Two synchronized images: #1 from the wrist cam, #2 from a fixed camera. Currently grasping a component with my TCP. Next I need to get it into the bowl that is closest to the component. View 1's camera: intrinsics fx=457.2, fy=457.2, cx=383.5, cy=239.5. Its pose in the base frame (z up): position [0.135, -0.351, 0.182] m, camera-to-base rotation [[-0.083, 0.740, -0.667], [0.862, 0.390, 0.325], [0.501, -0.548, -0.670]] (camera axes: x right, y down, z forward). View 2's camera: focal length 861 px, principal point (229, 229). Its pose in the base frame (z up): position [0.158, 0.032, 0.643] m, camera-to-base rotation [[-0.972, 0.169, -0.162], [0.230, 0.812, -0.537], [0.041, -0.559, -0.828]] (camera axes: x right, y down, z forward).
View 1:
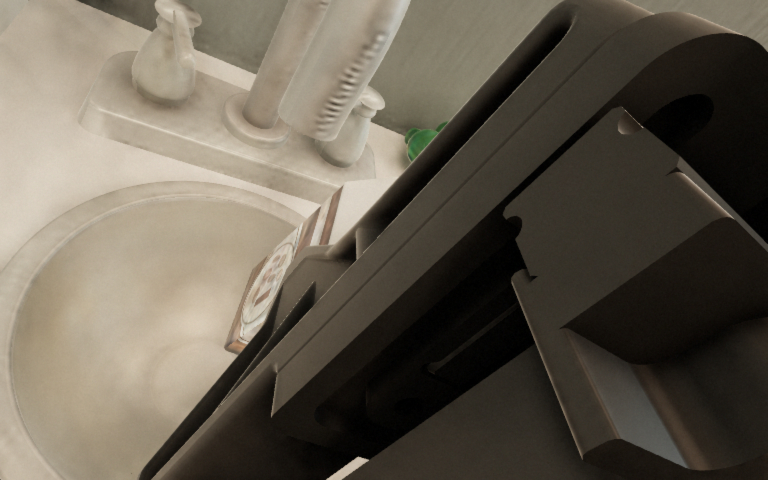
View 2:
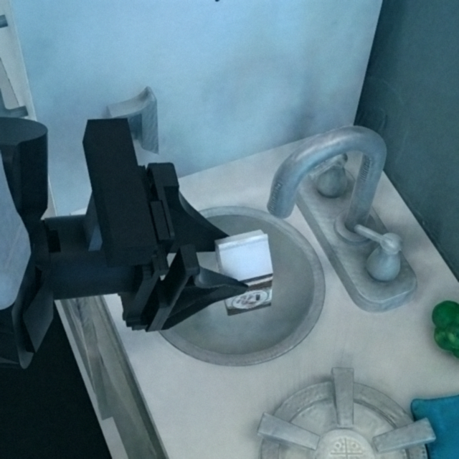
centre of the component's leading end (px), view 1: (280, 323)
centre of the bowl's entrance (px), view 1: (227, 329)
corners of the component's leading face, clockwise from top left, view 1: (253, 266), (328, 301), (309, 381), (222, 349)
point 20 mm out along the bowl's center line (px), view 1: (241, 308)
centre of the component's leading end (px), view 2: (244, 290)
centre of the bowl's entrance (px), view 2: (233, 280)
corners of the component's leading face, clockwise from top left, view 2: (217, 275), (260, 265), (271, 305), (227, 316)
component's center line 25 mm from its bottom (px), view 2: (244, 279)
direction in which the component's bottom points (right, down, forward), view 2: [0.03, 0.43, 0.90]
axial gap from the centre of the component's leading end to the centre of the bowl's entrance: 12 mm
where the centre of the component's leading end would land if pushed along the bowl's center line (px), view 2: (243, 297)
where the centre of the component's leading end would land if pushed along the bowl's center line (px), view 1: (271, 334)
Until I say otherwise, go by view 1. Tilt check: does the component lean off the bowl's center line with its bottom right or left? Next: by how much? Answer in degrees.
7° left
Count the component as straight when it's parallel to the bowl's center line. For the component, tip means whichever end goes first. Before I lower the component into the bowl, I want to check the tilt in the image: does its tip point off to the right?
No
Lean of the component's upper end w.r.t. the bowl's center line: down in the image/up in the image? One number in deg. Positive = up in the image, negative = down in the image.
-6
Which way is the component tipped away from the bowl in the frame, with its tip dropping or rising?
rising
